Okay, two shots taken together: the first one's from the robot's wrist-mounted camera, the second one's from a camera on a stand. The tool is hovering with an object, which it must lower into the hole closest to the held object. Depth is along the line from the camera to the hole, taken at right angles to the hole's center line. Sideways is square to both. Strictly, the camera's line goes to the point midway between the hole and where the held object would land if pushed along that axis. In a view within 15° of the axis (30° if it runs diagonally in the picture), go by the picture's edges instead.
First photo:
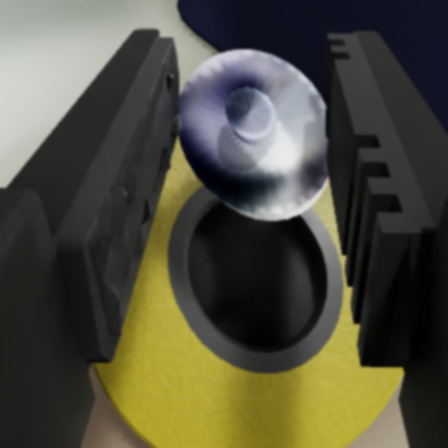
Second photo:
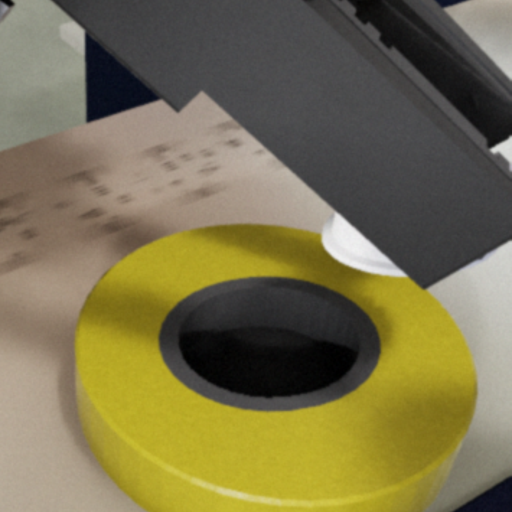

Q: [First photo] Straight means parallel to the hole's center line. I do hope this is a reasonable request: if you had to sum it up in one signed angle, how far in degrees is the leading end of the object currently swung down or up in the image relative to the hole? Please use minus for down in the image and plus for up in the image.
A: +7°

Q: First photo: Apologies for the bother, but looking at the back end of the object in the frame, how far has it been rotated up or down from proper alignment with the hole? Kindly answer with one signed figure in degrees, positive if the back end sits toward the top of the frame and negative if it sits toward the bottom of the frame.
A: -7°

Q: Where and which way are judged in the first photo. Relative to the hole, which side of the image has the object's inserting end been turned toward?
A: Right

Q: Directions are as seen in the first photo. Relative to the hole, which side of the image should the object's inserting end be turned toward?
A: Left

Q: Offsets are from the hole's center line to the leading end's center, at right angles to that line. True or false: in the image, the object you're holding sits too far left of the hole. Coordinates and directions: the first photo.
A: True

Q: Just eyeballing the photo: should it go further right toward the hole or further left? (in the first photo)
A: It should go further right.

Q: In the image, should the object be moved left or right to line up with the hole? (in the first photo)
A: Right

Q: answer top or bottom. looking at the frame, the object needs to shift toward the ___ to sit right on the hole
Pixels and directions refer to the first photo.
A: bottom

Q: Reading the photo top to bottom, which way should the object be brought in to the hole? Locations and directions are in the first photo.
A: Toward the bottom

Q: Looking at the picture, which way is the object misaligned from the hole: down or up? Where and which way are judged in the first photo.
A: Up
